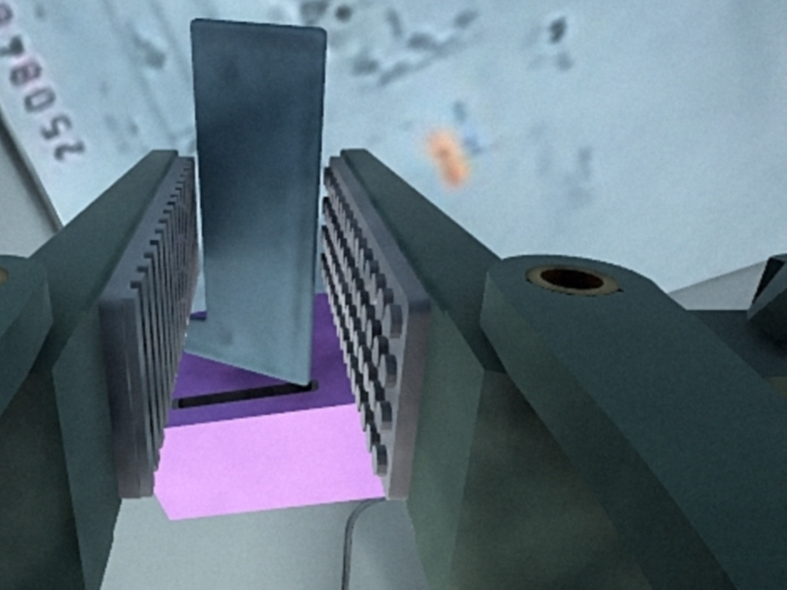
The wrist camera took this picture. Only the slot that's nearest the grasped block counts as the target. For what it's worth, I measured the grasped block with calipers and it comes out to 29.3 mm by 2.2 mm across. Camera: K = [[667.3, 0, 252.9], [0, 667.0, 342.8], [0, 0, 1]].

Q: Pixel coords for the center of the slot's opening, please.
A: (243, 394)

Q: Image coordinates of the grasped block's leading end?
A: (243, 368)

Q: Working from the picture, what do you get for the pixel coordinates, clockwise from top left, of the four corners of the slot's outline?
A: (178, 398), (311, 380), (312, 390), (177, 408)

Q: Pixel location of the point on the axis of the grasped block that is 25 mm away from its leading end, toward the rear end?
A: (247, 258)

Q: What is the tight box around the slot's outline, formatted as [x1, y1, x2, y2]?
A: [177, 380, 312, 408]

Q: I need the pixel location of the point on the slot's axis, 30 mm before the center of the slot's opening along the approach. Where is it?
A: (211, 295)

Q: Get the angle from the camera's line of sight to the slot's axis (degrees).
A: 41

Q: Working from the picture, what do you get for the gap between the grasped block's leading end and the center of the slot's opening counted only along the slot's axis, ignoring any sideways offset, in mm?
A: 10.7

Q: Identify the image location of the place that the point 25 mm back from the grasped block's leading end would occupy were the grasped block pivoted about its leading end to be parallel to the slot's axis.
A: (215, 277)

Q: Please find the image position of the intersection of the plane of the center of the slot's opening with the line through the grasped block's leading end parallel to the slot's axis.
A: (253, 399)

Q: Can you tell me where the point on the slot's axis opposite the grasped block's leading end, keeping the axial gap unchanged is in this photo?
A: (233, 362)

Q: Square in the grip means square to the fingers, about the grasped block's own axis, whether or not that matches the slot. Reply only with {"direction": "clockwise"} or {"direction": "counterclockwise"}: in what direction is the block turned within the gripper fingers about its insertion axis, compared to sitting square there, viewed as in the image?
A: {"direction": "clockwise"}

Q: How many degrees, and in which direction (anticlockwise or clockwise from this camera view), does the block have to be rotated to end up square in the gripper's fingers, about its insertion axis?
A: 25°, anticlockwise

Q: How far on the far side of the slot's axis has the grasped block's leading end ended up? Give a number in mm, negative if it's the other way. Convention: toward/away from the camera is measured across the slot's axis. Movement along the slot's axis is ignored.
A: -2.3

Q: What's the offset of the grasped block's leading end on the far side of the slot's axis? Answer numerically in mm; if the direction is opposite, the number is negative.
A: -2.3

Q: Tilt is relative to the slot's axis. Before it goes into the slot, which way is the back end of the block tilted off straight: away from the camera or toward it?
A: The back end is tilted 10° away from the camera.

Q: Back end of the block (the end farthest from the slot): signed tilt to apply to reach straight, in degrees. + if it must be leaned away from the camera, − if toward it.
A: -10°

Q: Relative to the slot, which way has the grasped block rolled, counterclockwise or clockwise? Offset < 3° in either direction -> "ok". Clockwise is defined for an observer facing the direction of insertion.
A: clockwise

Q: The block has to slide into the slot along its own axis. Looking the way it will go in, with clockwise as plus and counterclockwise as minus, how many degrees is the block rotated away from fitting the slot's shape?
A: +25°

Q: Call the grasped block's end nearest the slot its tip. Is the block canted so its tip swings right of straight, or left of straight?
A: Left

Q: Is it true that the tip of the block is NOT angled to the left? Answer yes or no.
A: no

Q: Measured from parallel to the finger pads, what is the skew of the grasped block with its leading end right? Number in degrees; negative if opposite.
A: -2

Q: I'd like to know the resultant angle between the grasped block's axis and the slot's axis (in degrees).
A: 19
